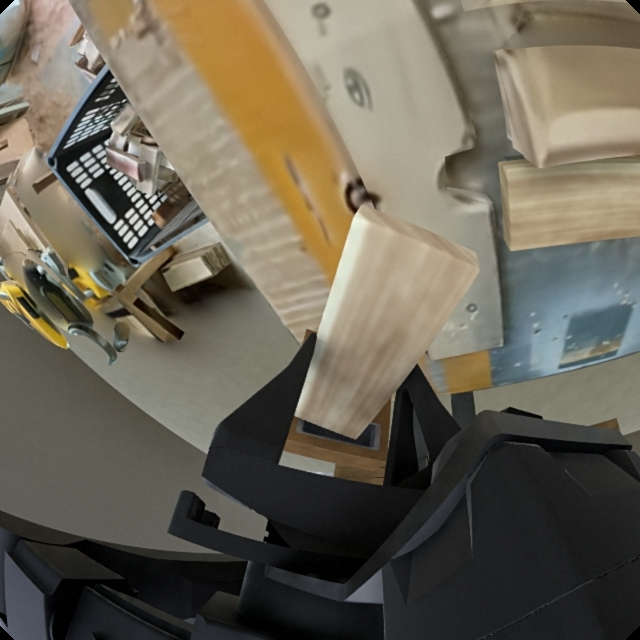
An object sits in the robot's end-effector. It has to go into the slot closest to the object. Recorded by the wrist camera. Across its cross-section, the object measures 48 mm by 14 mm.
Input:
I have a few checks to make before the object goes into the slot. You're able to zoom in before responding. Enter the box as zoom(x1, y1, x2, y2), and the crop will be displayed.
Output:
zoom(170, 180, 520, 530)
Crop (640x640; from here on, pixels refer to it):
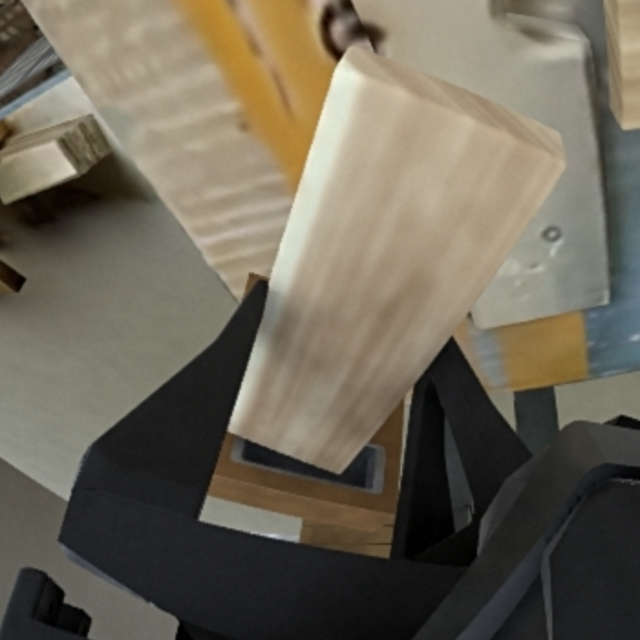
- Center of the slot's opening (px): (311,454)
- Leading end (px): (286,439)
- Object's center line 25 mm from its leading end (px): (303,409)
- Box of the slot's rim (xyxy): [240, 417, 376, 489]
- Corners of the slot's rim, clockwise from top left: (250,417), (376,448), (372,489), (240,459)
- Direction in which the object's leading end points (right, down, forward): [-0.21, 0.68, 0.71]
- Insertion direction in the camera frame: [-0.21, 0.65, 0.73]
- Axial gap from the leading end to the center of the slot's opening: 1.2 mm
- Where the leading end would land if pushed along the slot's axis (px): (286,440)
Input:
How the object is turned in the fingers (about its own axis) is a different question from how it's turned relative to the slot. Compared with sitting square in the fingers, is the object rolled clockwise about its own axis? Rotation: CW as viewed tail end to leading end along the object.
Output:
Yes
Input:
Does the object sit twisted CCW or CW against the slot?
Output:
It sits twisted 9° CW.
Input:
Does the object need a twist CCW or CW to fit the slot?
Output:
It needs a 9° twist CCW.
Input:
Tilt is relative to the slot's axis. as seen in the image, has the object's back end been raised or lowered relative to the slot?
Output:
it's been raised.
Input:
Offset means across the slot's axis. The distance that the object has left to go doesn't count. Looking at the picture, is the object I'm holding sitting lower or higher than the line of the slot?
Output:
higher
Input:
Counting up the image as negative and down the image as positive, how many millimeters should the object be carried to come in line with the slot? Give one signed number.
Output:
+5.3 mm
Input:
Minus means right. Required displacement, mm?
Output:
-9.9 mm
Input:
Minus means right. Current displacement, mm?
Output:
9.9 mm
